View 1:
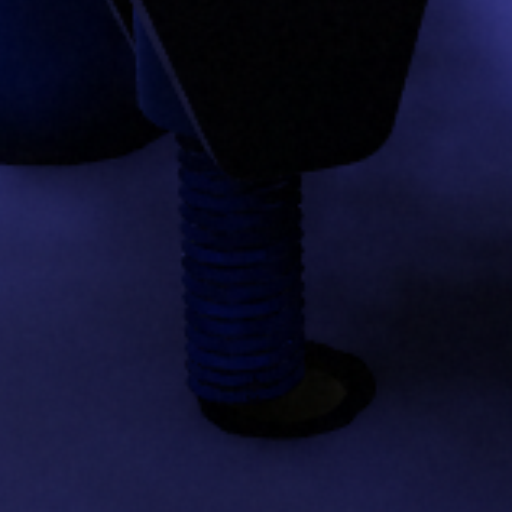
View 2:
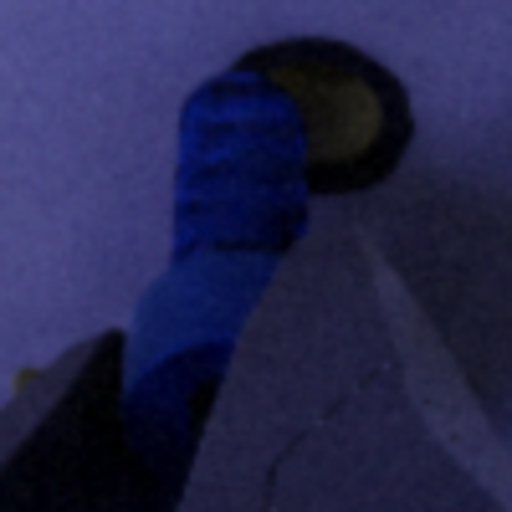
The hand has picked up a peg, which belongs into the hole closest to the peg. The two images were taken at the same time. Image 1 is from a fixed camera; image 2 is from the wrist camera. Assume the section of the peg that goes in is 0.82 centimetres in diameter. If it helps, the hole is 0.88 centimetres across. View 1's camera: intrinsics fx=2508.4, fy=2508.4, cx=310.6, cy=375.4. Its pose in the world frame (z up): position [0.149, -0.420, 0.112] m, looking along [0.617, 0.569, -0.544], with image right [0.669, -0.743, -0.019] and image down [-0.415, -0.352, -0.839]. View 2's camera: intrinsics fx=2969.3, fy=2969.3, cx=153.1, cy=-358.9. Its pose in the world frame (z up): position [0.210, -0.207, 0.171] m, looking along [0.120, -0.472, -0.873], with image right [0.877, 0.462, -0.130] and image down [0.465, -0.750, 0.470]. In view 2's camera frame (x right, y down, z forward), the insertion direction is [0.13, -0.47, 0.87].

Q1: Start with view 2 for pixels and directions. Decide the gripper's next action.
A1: Swing the peg's tail end 5 degrees to the left, pivoting on its leading end. Move the peg 4.5 mm to the right and 1.1 mm away from the viewer. Then push it straight in.
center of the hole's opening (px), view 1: [284, 388]
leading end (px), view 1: [246, 379]
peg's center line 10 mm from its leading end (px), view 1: [242, 247]
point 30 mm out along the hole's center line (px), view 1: [273, 0]
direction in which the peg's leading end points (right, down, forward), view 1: [0.02, 0.88, 0.47]
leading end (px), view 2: [242, 124]
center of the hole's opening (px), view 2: [314, 116]
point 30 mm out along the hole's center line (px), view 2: [271, 439]
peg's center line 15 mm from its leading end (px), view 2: [239, 274]
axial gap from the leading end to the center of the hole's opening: 3.4 mm
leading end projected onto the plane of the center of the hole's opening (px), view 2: [248, 92]
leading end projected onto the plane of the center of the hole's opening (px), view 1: [247, 419]
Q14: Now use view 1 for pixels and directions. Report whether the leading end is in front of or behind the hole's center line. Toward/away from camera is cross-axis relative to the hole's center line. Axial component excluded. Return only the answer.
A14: in front
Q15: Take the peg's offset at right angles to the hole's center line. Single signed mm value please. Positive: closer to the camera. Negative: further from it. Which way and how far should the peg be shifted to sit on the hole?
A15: -3.8
